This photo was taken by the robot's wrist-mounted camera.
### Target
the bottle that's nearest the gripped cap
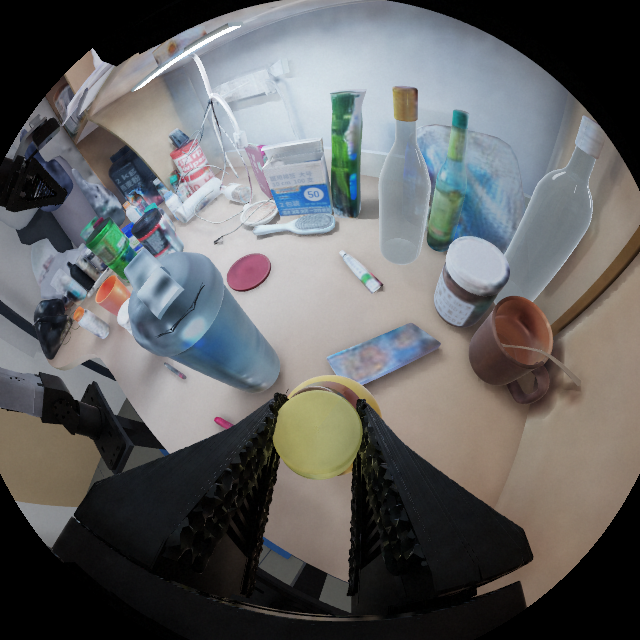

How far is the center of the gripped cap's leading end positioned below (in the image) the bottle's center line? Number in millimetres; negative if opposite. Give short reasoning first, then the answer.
Leading end at (318, 441), bottle at (312, 414)
Gap along the axis ≈ 6.7 mm
Pushed straight on, it lands at (321, 441)
Its miss has a component of 27.0 px down in the image
Scale that way ≈ 2.34 px/mm
Offset = 27.0 / 2.34 = 11.5 mm
Final answer: 11.5

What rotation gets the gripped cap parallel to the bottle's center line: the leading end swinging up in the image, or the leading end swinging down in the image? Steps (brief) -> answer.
Leading end at (318, 441)
10 mm back along its center line: (317, 434)
If it were straight, that would be at (313, 441)
The difference has a component of 6.3 px up in the image
At about 2.81 px/mm, that's 6.3 / 2.81 = 2.2 mm
Its back end leans asin(2.2 / 10) = 13° that way, so its leading end points down in the image
Final answer: Up

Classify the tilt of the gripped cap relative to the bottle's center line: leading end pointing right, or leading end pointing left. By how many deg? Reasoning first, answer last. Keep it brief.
Leading end at (318, 441)
10 mm back along its center line: (317, 434)
If it were straight, that would be at (313, 441)
The difference has a component of 3.8 px right
At about 2.87 px/mm, that's 3.8 / 2.87 = 1.3 mm
Its back end leans asin(1.3 / 10) = 7° that way, so its leading end points left
Final answer: Left, 7 degrees

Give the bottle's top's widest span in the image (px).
58 px

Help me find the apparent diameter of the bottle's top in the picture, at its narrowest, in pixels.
56 px

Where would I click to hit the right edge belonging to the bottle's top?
(342, 414)

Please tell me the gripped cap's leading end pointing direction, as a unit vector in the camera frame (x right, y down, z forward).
[0.03, 0.67, 0.74]
